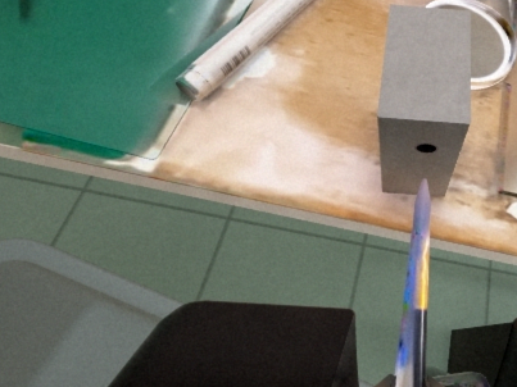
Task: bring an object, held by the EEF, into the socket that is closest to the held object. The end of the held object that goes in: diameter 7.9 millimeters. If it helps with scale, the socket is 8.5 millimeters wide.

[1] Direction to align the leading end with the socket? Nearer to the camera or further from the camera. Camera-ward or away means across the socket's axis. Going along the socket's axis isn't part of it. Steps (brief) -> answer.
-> Leading end at (424, 179), socket at (426, 148)
Gap along the axis ≈ 12.1 mm
Pushed straight in, it lands at (425, 153)
Its miss has a component of 4.6 px further from the camera
Scale that way ≈ 0.99 px/mm
Offset = 4.6 / 0.99 = 4.6 mm
Answer: nearer
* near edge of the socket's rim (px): (426, 143)
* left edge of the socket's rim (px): (415, 147)
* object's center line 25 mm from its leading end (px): (420, 240)
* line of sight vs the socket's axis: 65°
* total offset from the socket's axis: 4.6 mm
